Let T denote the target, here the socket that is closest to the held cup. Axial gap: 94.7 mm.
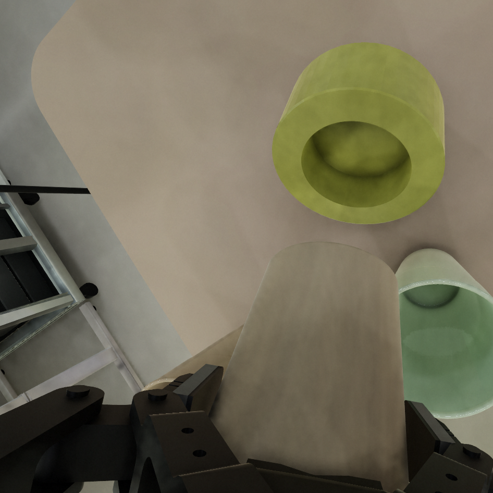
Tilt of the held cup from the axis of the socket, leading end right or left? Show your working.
Leading end at [332, 280]
50 mm back along its center line: [315, 382]
If it were straight, that would be at [311, 382]
The difference has a component of 3.5 px right
At about 2.4 px/mm, that's 3.5 / 2.4 = 1.5 mm
Its rear end leans asin(1.5 / 50) = 2° that way, so its leading end points left
So: left

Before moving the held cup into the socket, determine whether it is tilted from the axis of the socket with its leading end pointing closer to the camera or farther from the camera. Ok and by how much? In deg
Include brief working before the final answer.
Leading end at [332, 280]
50 mm back along its center line: [315, 382]
If it were straight, that would be at [311, 382]
The difference has a component of 1.1 px closer to the camera
At about 0.56 px/mm, that's 1.1 / 0.56 = 2.0 mm
Its rear end leans asin(2.0 / 50) = 2° that way, so its leading end points farther from the camera
So: farther, 2 deg

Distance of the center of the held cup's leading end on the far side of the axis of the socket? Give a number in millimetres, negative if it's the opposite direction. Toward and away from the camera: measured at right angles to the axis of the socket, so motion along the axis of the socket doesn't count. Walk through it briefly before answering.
Leading end at [332, 280], socket at [355, 169]
Gap along the axis ≈ 94.7 mm
Pushed straight in, it lands at [356, 155]
Its miss has a component of 14.7 px closer to the camera
Scale that way ≈ 1.17 px/mm
Offset = 14.7 / 1.17 = 12.6 mm
So: -12.6
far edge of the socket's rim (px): [347, 206]
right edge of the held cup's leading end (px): [395, 291]
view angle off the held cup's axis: 59 deg
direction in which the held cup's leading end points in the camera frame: [0.14, -0.80, 0.58]
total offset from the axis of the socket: 12.6 mm
